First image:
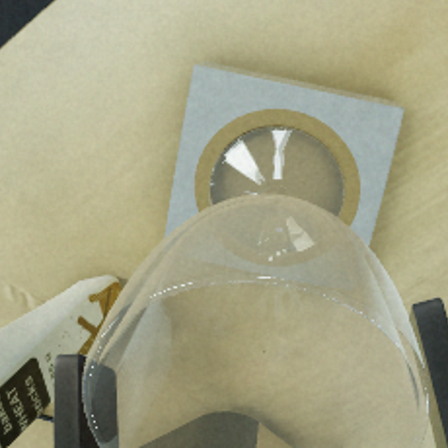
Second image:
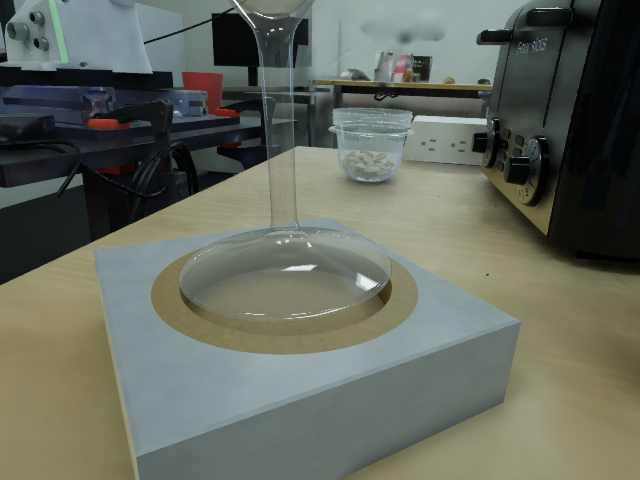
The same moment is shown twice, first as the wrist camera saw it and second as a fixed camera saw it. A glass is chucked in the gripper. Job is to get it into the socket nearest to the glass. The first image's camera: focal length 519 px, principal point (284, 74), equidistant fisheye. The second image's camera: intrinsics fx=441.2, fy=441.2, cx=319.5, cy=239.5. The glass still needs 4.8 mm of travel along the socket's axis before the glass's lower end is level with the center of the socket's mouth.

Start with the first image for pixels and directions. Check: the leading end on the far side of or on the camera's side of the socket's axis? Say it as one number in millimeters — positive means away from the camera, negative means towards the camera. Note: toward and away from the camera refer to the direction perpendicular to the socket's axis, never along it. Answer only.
-0.2

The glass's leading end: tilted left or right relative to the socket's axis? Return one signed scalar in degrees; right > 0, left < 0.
-1

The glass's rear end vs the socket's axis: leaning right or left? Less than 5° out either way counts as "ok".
ok

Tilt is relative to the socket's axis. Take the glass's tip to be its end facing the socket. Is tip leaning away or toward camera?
away

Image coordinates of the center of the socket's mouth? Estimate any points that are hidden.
(276, 191)

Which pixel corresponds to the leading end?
(276, 193)

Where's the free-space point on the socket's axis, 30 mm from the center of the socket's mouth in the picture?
(273, 207)

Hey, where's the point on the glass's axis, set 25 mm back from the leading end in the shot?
(275, 205)

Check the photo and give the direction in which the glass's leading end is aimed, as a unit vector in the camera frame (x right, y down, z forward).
[0.01, -0.03, 1.00]

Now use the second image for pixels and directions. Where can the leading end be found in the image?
(287, 267)

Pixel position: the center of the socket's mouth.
(287, 278)

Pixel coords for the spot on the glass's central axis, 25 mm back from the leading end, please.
(283, 204)

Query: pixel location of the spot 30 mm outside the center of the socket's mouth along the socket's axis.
(288, 204)

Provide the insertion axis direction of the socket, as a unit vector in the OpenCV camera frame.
[-0.03, 0.94, 0.35]

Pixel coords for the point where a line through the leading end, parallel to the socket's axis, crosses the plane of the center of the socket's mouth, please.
(286, 278)

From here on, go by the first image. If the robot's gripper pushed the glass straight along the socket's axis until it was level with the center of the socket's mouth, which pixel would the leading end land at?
(276, 191)
